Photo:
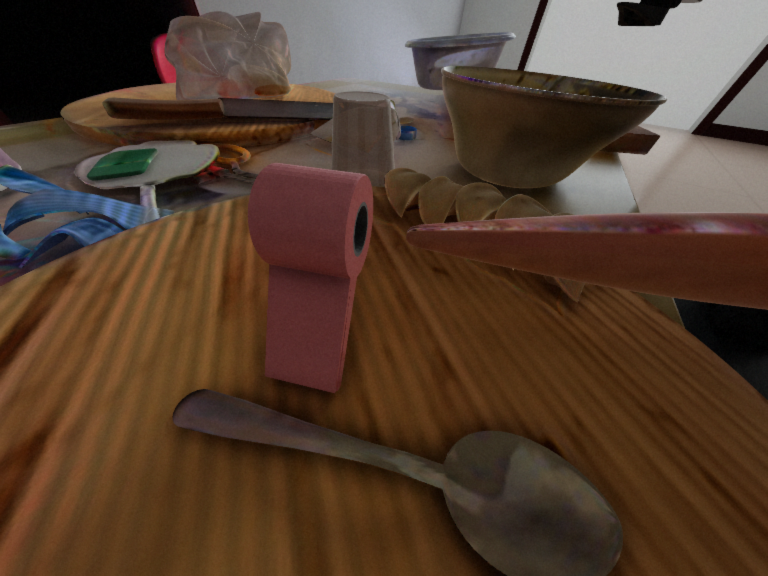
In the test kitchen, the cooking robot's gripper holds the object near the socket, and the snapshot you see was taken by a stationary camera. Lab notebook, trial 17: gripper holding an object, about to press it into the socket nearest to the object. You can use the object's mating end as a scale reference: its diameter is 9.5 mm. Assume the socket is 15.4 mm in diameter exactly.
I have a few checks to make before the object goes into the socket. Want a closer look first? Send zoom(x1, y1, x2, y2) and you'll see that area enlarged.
zoom(350, 110, 580, 340)
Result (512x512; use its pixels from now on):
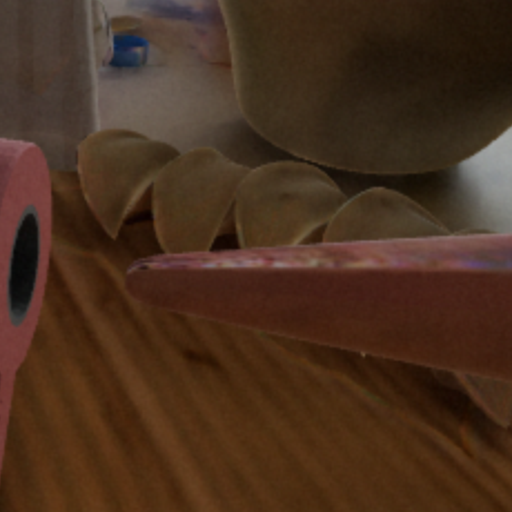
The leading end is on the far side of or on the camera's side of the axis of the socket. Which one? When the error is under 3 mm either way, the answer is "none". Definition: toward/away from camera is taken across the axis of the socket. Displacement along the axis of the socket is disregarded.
none
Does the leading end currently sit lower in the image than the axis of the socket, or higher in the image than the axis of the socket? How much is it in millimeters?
0.6 mm higher
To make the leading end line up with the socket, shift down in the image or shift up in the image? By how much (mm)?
0.6 mm down
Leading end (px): (126, 279)
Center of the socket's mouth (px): (25, 267)
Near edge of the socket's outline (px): (11, 265)
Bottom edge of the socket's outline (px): (18, 319)
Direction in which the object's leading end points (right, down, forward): [-0.99, -0.10, 0.12]
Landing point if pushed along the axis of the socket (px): (25, 263)
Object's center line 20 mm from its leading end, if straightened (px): (267, 301)
